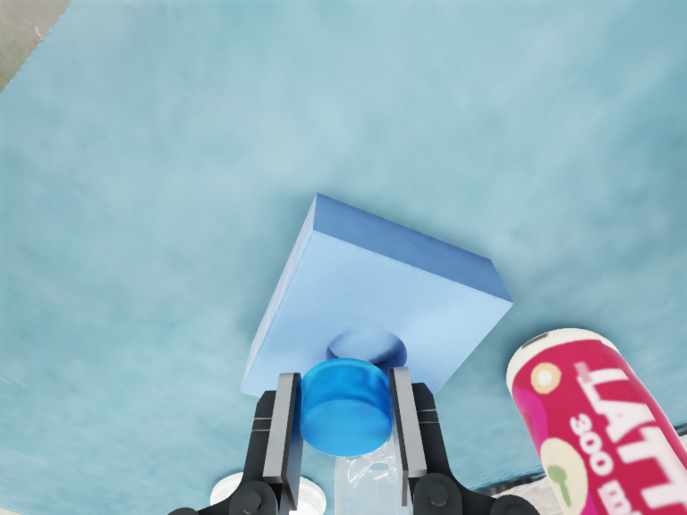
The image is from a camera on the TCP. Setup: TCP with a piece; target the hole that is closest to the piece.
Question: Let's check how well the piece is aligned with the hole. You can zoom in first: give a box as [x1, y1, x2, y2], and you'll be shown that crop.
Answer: [210, 280, 420, 490]
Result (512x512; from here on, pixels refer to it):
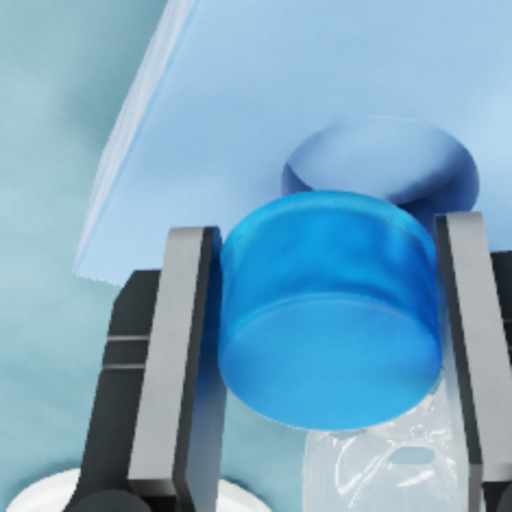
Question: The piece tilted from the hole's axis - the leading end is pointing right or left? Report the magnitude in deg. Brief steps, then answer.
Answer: Leading end at [328, 264]
10 mm back along its center line: [330, 322]
If it were straight, that would be at [329, 322]
The difference has a component of 0.8 px right
At about 7.12 px/mm, that's 0.8 / 7.12 = 0.1 mm
Its back end leans asin(0.1 / 10) = 1° that way, so its leading end points left
Answer: 1° left
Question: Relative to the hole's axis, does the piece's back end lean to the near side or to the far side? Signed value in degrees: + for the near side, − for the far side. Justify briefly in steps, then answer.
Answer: If it were straight, the piece would be seen about 52° from end-on
It's seen about 51° from end-on
Its back end leans 52 - 51 = 1° to the near side, so its leading end points to the far side
Answer: 1
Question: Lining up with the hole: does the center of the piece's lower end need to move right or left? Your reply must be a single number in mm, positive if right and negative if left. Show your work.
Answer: Leading end at [328, 264], hole at [380, 187]
Gap along the axis ≈ 20.8 mm
Pushed straight in, it lands at [328, 160]
Its miss has a component of 50.7 px left
Scale that way ≈ 5.95 px/mm
Offset = 50.7 / 5.95 = 8.5 mm
Answer: 8.5
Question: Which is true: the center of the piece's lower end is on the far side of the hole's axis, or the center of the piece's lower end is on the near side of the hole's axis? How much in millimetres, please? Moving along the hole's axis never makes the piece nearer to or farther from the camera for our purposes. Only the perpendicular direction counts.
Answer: 7.0 mm to the near side
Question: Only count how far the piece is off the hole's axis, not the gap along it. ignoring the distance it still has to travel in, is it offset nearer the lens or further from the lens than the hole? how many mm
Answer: nearer the lens, 7.0 mm
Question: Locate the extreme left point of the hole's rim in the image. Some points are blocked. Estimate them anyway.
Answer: [279, 190]
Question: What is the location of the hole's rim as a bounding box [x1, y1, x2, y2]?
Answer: [280, 115, 479, 252]
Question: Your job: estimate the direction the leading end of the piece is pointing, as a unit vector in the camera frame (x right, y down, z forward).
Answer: [-0.01, -0.54, 0.84]
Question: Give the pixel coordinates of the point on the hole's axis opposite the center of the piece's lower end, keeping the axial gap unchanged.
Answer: [386, 292]
